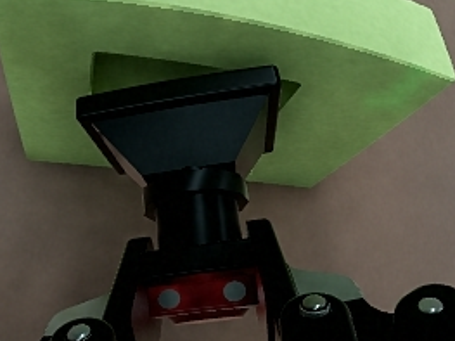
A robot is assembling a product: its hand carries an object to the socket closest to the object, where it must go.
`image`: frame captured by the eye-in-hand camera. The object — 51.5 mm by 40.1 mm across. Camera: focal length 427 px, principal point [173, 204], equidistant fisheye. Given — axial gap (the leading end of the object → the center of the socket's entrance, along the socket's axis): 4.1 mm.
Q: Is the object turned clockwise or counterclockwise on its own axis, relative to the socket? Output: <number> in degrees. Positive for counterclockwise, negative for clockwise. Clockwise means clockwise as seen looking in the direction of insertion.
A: 20.7
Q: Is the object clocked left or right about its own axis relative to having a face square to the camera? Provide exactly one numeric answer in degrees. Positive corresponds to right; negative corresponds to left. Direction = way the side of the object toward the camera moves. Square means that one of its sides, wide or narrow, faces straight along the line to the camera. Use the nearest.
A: -4.1
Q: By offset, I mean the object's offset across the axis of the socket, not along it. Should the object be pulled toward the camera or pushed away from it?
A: pushed
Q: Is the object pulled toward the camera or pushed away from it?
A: pulled
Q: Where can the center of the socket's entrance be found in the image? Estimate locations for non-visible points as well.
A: [183, 108]
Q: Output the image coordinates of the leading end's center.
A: [184, 115]
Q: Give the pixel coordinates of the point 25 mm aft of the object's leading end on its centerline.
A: [194, 197]
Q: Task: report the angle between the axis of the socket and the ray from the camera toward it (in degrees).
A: 59.0
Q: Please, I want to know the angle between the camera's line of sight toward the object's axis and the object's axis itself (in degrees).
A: 60.0
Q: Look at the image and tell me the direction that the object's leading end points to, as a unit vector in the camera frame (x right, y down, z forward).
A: [-0.10, -0.94, 0.32]
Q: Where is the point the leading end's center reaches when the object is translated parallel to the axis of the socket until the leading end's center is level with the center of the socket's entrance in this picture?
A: [184, 103]
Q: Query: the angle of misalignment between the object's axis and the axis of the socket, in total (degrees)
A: 6.8
